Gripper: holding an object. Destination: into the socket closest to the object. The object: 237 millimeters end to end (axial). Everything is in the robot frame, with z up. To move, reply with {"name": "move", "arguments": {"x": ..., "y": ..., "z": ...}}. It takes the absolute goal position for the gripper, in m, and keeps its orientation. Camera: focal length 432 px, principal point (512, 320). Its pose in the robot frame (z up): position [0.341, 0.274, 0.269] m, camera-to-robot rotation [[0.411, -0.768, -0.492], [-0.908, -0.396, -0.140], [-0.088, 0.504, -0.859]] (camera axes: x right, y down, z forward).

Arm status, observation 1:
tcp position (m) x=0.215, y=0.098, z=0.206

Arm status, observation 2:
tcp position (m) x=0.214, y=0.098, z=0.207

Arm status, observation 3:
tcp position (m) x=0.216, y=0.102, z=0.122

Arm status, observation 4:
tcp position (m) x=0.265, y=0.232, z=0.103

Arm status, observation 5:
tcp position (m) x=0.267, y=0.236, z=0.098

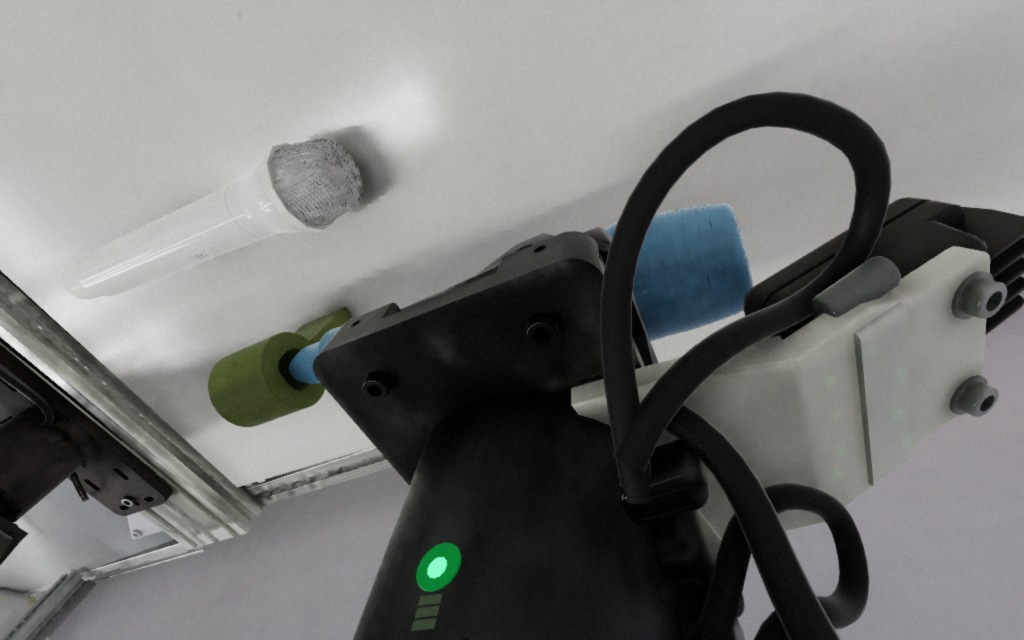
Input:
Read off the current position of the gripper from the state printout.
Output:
x=0.267, y=0.236, z=0.098
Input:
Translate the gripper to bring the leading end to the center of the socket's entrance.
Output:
{"name": "move", "arguments": {"x": 0.264, "y": 0.238, "z": 0.098}}
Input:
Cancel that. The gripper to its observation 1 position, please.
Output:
{"name": "move", "arguments": {"x": 0.215, "y": 0.098, "z": 0.206}}
